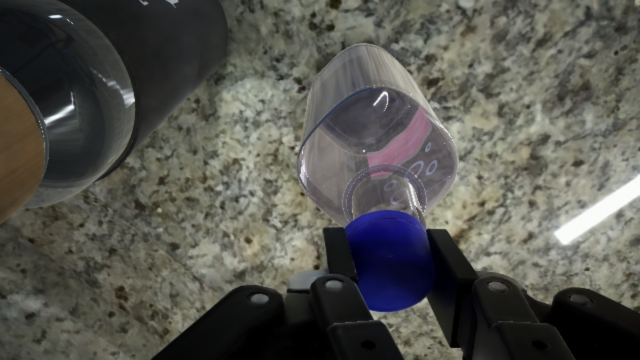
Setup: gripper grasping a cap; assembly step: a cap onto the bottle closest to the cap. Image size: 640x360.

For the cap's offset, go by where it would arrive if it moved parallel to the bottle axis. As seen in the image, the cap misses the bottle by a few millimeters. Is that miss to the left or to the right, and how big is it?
To the left, 3.3 mm

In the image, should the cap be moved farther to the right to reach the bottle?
Yes

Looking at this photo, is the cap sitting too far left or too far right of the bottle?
It's sitting too far left.

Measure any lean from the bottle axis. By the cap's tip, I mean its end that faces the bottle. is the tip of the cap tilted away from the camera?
no

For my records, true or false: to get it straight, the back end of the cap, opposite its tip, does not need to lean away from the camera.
True

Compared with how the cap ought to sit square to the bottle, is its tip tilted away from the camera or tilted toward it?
Toward it
